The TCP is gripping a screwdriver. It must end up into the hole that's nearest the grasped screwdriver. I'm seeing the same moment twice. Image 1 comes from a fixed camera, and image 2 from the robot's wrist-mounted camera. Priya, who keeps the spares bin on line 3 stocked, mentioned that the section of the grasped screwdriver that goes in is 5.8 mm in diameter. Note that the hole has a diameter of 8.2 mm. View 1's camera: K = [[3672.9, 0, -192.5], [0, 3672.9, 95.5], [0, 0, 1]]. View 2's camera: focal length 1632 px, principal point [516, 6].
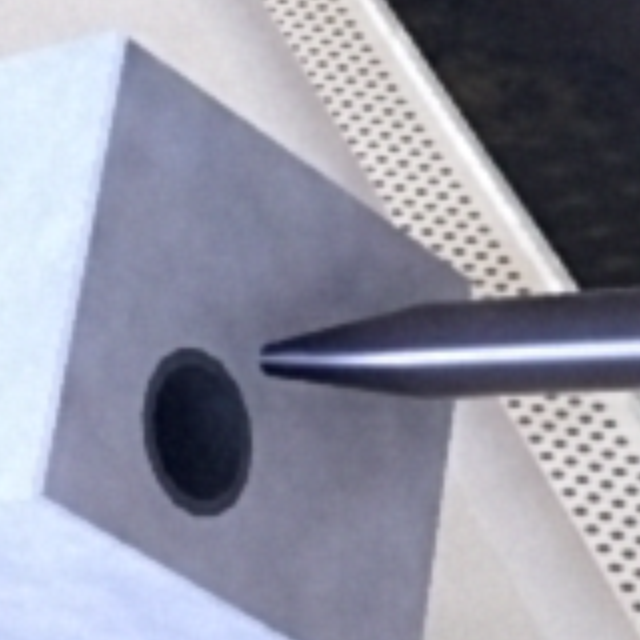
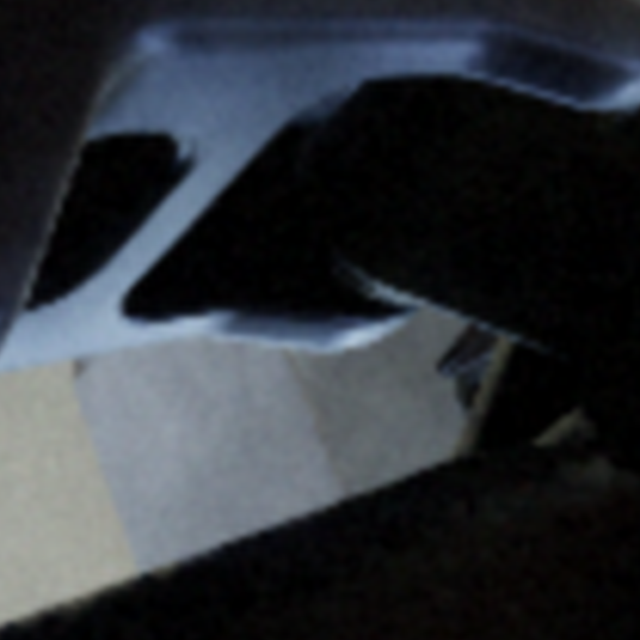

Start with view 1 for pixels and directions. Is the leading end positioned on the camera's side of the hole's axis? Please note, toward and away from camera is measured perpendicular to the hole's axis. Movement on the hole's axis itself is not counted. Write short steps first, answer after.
View 1: leading end at [269, 360], hole at [198, 432]
View 2: leading end at [445, 369], hole at [499, 398]
Let g be the gap along the axis, d the offset away from view 1's camera, and s the offset downward in view 1
s ≈ -3.6 mm
In view 1 it looks 5.0 mm out along the axis: 0.78 g + 0.63 d + 0.01 s = 5.0
In view 2 it looks -5.3 mm across the axis (down is positive): -0.98 d - 0.2 s = -5.3
Solving: g = 1.5 mm, d = 6.1 mm
So: No

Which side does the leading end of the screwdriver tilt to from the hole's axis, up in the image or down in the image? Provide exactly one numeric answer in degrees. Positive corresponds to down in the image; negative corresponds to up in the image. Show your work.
Leading end at [269, 360]
20 mm back along its center line: [545, 345]
If it were straight, that would be at [544, 314]
The difference has a component of 30.3 px down in the image
At about 17.58 px/mm, that's 30.3 / 17.58 = 1.7 mm
Its tail end leans asin(1.7 / 20) = 5° that way, so its leading end points up in the image
So: -5
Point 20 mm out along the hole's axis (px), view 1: [473, 390]
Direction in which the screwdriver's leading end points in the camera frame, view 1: [-0.70, 0.09, 0.71]
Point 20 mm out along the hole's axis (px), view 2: [622, 300]
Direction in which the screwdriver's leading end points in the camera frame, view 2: [-0.61, 0.61, 0.51]
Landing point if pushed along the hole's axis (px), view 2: [437, 376]
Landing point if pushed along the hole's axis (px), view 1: [251, 363]

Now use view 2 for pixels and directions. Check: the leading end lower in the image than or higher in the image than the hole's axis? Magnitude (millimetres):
5.4 mm higher

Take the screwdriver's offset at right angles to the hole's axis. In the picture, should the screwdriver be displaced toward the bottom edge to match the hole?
Yes
